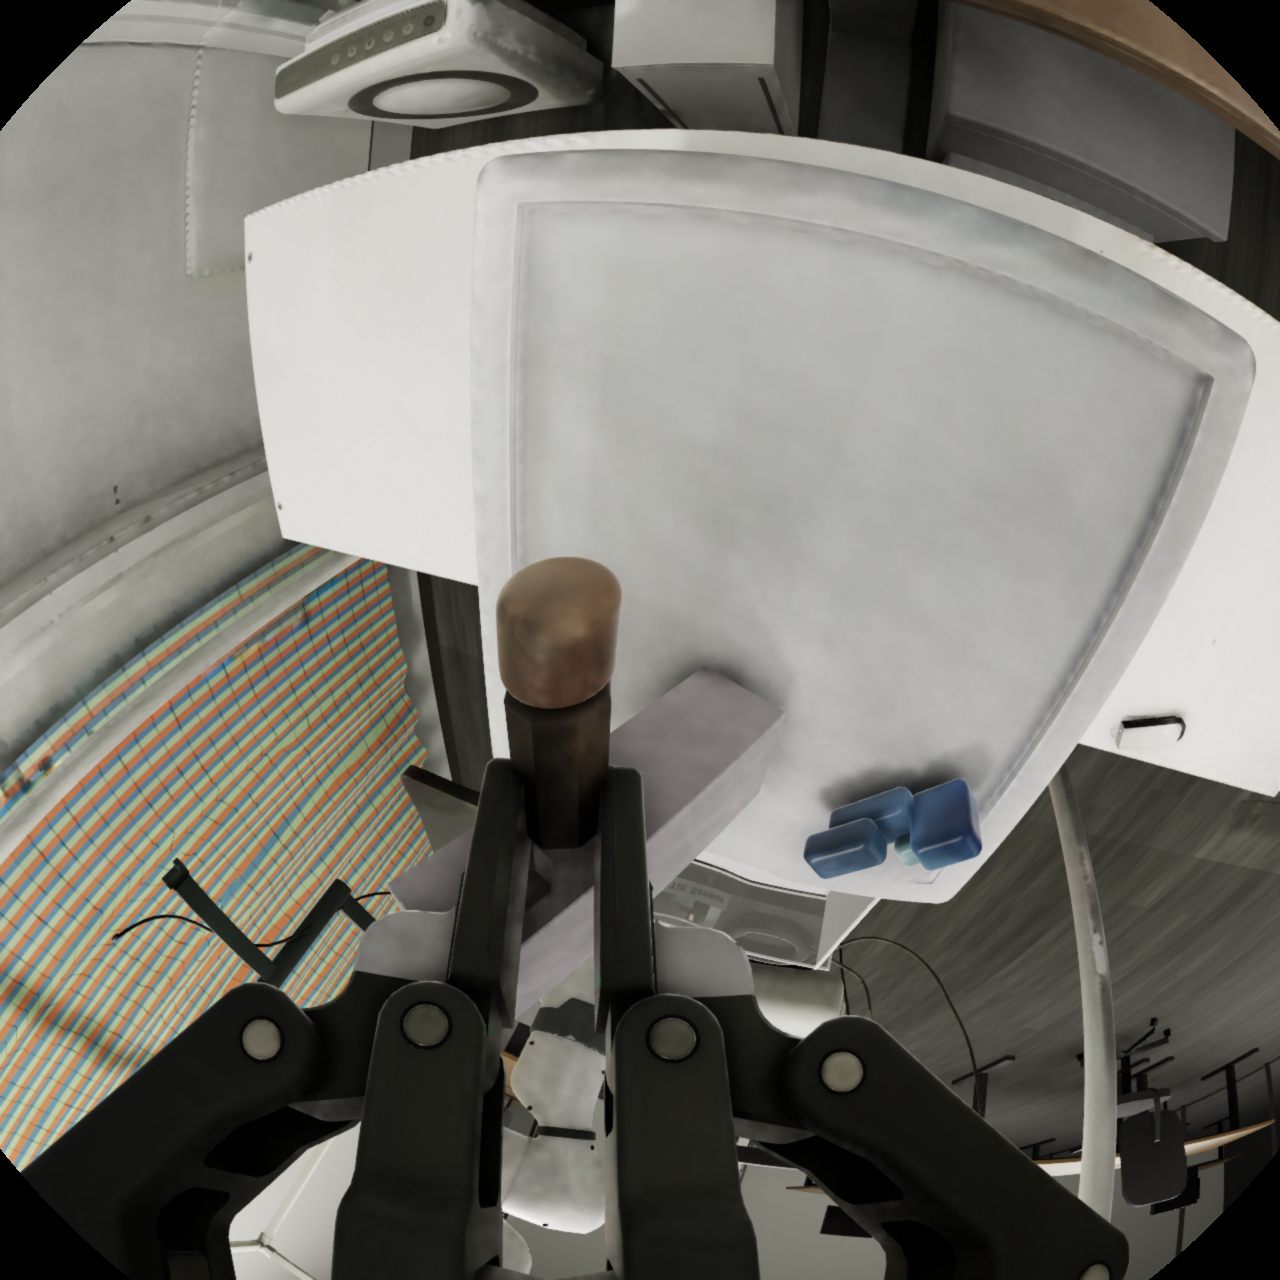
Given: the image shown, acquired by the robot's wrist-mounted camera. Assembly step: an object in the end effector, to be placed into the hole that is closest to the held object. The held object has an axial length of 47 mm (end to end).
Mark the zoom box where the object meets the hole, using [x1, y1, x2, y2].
[240, 470, 800, 1030]
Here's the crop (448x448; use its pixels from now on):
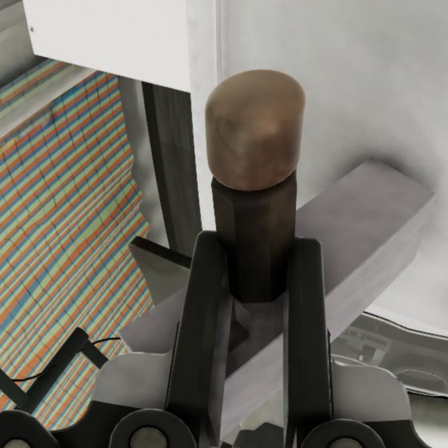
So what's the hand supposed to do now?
Move the object 11 mm to the left and 4 mm toward the viewer. Then push it straight in.
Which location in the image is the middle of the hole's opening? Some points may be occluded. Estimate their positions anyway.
[215, 325]
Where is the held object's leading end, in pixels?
[259, 280]
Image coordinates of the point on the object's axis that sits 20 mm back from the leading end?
[254, 217]
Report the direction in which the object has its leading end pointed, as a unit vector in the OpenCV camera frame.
[-0.06, 0.81, 0.58]
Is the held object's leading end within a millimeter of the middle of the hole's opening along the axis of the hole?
No
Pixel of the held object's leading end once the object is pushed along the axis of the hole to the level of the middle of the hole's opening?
[260, 306]
